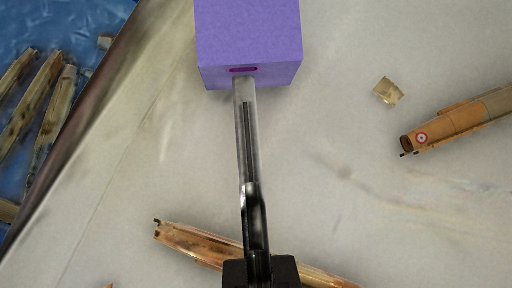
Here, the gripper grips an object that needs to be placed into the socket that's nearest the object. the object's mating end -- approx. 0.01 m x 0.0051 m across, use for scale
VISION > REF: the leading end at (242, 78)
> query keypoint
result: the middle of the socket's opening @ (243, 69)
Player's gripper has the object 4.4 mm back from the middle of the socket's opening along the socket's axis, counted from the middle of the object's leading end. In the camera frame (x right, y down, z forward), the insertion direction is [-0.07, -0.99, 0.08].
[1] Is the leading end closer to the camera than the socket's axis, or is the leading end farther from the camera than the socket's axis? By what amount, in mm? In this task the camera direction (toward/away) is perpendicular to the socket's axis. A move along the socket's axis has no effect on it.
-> 2 mm closer

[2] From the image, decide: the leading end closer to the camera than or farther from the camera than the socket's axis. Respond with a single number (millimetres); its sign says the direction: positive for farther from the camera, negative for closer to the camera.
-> -2

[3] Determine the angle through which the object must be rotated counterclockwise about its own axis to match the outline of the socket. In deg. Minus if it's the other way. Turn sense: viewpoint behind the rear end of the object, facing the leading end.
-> 0

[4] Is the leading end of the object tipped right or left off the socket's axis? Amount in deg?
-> 0°

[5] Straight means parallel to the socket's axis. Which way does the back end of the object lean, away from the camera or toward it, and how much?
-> Toward the camera, 17 degrees.
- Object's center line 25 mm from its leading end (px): (246, 129)
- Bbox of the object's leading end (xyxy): [231, 75, 254, 81]
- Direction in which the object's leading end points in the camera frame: [-0.08, -0.93, 0.36]
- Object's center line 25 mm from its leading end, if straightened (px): (246, 133)
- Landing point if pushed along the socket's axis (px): (242, 68)
